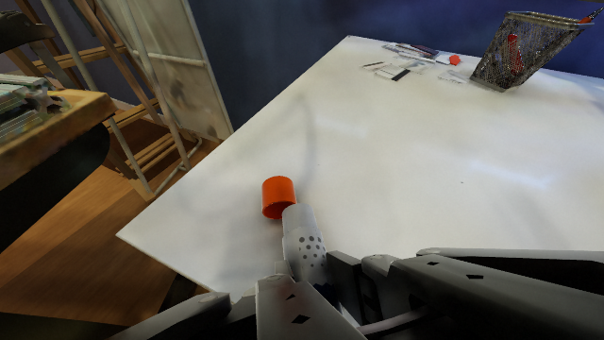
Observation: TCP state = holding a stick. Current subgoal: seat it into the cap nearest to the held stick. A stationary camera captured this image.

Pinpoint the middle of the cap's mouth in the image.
(280, 210)
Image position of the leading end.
(297, 213)
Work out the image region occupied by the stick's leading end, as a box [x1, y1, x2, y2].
[281, 203, 313, 222]
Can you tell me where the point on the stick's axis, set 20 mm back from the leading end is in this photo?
(302, 238)
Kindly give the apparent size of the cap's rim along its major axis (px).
33
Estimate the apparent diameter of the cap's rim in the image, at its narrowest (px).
16
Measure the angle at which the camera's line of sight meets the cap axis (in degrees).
60
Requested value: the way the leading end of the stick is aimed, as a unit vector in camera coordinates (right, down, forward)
[-0.17, -0.66, 0.73]
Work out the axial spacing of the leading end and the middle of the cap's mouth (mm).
4.8
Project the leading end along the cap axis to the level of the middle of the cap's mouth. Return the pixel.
(296, 207)
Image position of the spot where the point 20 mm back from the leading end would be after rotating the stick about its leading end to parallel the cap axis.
(302, 239)
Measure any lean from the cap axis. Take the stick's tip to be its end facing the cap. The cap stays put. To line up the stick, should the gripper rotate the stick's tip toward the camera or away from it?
Rotate the tip 6° toward the camera.
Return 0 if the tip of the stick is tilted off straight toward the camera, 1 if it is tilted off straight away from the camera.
1
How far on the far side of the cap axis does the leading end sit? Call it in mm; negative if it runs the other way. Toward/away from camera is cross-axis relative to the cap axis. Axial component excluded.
-1.0
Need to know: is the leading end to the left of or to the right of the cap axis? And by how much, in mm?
12.7 mm right
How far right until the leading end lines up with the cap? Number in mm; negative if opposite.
-12.7
